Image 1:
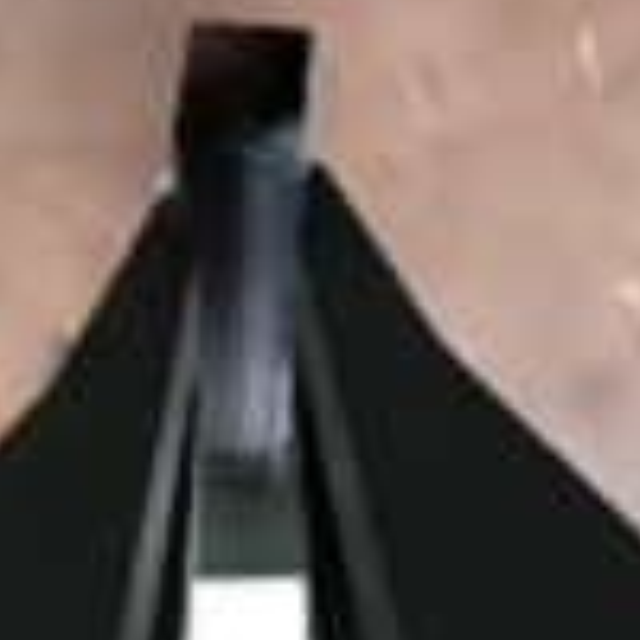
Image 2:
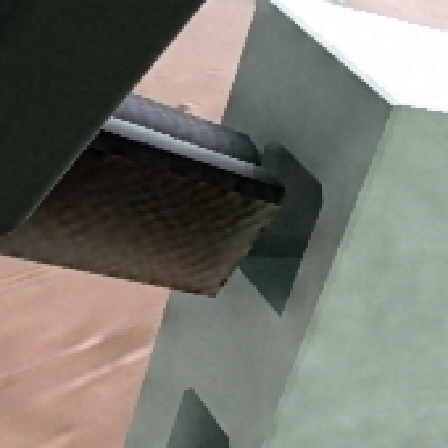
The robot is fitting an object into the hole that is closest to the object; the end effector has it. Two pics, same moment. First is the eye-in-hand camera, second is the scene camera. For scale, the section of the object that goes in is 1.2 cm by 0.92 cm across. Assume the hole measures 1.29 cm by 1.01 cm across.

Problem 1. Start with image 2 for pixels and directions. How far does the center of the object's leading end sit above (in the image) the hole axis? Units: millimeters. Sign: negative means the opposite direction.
0.8

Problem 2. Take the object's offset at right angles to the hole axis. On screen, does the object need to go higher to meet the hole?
No

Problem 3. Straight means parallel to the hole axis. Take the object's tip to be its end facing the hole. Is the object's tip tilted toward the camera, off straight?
No.

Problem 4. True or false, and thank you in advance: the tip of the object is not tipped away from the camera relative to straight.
False

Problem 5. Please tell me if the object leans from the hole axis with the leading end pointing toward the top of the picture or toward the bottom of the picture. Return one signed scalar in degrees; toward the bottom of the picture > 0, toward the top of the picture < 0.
11.3

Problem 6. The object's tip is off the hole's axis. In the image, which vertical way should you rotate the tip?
Up

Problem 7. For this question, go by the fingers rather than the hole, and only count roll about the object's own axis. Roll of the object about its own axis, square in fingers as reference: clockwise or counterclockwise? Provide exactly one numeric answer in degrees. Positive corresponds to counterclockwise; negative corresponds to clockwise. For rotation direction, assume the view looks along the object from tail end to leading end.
-6.6

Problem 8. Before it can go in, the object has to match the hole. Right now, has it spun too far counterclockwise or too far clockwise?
clockwise

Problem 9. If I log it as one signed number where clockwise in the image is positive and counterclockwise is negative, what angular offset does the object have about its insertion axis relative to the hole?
8.3°

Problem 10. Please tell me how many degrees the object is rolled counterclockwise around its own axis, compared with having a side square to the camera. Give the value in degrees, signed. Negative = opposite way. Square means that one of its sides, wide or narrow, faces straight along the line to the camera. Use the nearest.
-29.2

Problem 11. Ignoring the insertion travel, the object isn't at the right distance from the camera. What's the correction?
Bring it closer to the camera.

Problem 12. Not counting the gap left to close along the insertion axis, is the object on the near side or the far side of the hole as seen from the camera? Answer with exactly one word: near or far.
far
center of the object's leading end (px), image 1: (243, 413)
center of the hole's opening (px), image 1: (228, 435)
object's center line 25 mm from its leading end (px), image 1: (242, 305)
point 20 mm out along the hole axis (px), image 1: (228, 313)
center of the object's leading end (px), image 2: (229, 213)
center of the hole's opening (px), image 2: (275, 225)
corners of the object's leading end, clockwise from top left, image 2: (244, 129), (289, 196), (214, 298), (173, 229)
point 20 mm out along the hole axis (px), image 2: (48, 214)
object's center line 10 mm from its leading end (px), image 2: (129, 182)
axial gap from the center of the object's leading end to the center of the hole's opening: 3.9 mm
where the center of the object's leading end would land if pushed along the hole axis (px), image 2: (267, 215)
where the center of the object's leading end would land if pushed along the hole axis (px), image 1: (242, 435)
